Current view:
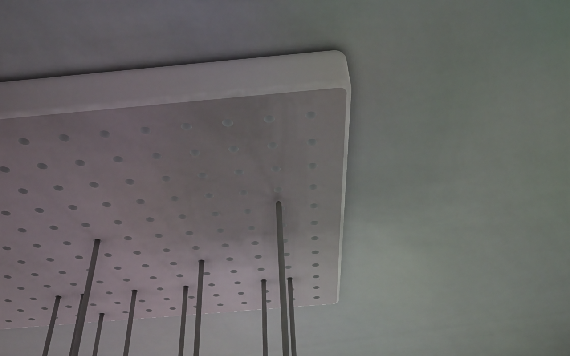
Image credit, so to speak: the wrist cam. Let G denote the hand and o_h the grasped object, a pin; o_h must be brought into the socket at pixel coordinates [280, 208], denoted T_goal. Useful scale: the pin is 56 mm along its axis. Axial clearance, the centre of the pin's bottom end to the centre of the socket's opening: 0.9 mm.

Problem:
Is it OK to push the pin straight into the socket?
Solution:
No. Swing the pin's rear end 9.5 deg nearer to the camera, pivoting on its leading end. Shift the pin 0.5 mm to the right and 5.0 mm further from the camera. Then guide it straight in.
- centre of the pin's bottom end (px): (278, 201)
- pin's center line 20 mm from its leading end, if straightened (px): (281, 264)
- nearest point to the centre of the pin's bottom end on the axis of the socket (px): (280, 211)
